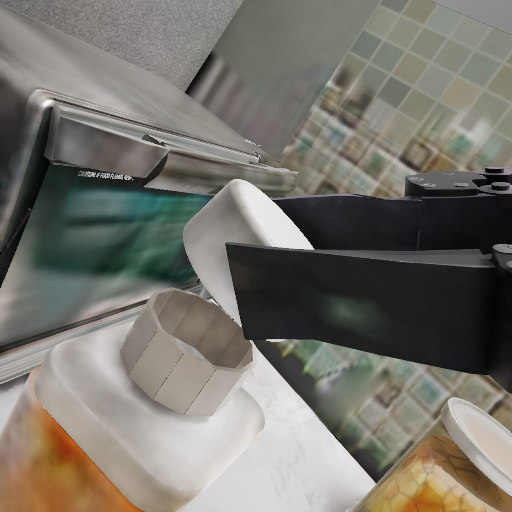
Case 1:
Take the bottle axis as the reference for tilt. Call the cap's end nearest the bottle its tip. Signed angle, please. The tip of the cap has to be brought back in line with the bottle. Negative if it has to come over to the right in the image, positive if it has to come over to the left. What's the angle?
-14.8°
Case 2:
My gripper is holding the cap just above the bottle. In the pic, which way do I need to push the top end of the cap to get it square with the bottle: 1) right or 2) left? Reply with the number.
2
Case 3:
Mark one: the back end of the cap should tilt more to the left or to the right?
left
